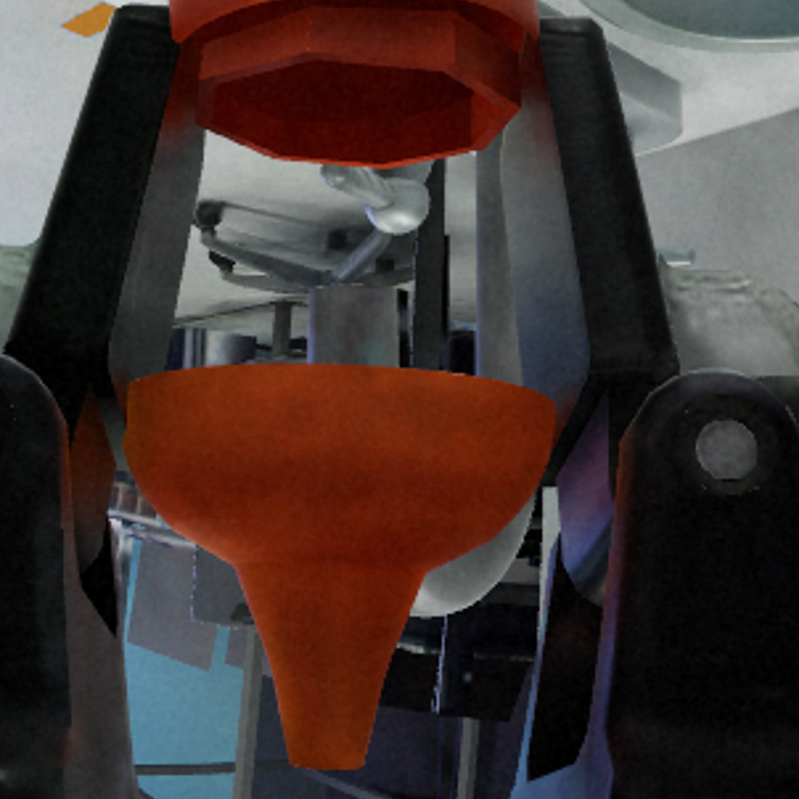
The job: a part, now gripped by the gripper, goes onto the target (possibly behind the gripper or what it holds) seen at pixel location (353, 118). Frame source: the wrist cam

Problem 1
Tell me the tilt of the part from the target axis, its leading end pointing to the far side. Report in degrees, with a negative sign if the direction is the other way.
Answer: 10
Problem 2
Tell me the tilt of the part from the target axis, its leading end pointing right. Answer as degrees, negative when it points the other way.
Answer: 1
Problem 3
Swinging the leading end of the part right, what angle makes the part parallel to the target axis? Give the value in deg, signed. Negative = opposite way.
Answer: -1
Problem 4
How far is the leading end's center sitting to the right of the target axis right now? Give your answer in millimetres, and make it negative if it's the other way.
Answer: 0
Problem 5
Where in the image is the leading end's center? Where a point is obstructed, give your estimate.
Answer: (337, 416)
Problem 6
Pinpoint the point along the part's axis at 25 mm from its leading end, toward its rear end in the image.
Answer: (312, 715)
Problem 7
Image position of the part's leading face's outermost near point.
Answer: (341, 355)
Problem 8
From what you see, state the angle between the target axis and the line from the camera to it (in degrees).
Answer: 70 degrees
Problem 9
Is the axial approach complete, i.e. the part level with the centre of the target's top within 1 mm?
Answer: No
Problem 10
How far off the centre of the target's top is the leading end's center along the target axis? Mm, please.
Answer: 26 mm
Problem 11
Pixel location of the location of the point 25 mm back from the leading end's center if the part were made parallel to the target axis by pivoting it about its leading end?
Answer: (318, 709)
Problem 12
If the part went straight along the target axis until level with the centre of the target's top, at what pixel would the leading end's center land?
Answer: (351, 118)
